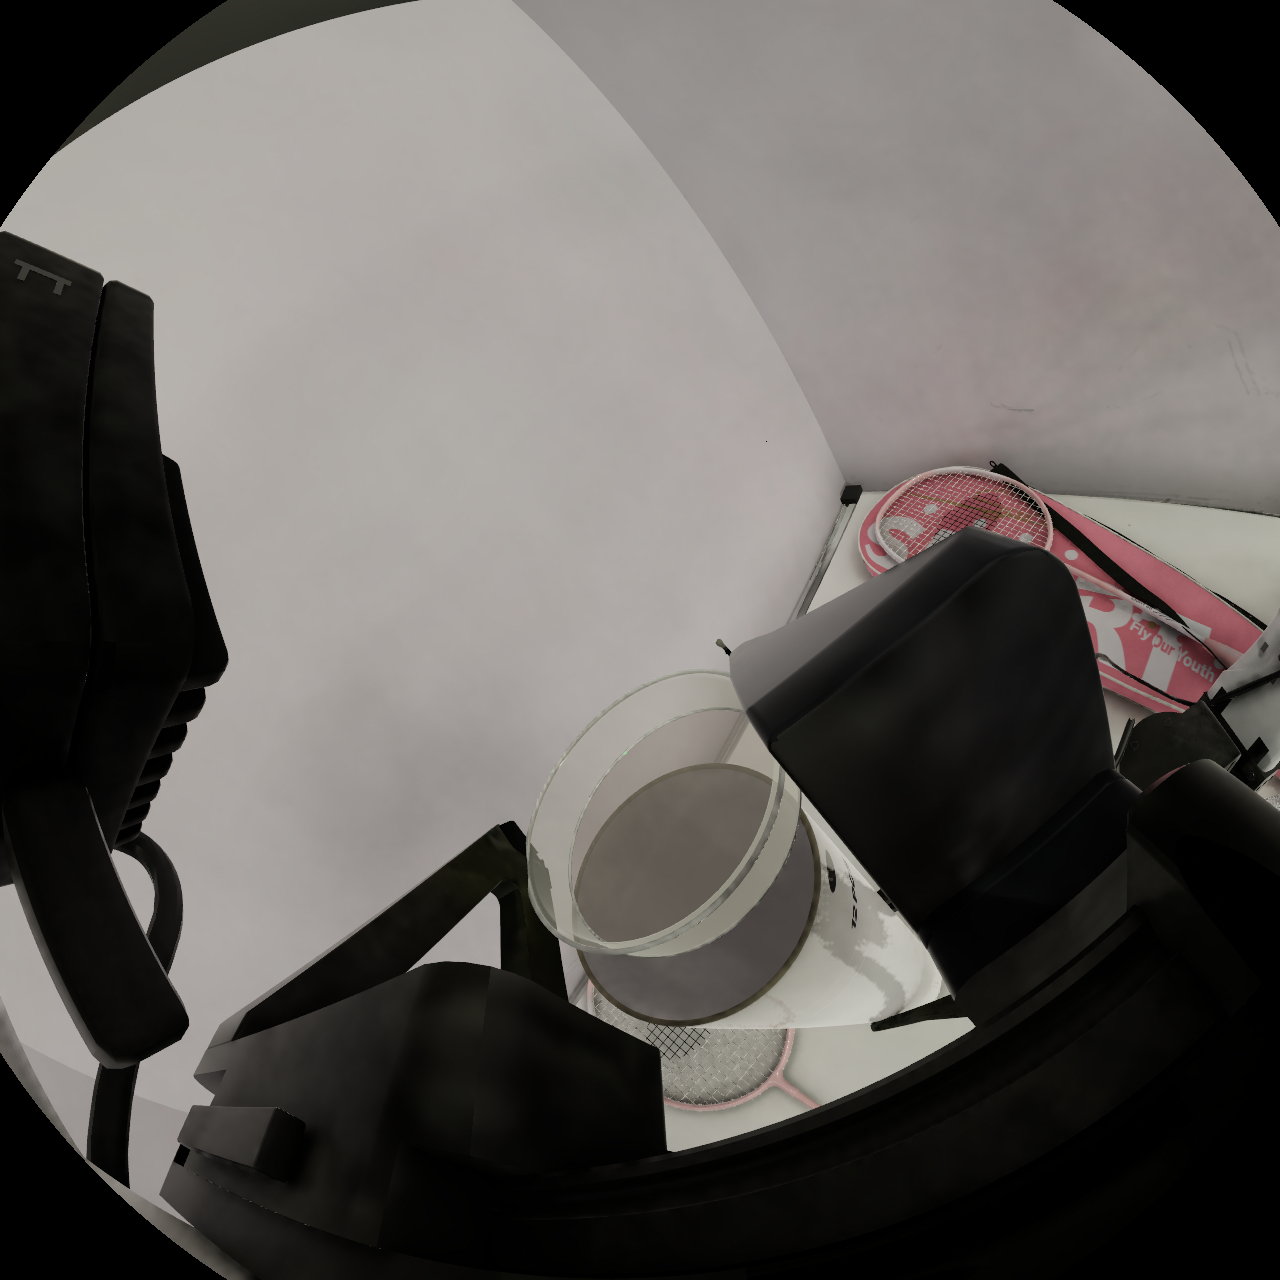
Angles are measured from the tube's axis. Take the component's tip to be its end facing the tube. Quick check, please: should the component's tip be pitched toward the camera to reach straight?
No

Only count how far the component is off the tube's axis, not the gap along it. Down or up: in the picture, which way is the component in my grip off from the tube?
up

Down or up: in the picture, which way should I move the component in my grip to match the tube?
down

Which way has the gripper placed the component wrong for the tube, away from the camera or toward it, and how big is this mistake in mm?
Away from the camera, 3.8 mm.

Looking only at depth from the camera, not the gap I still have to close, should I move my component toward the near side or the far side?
Toward the near side.

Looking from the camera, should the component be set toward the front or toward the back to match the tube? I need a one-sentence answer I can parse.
It should be set toward the front.
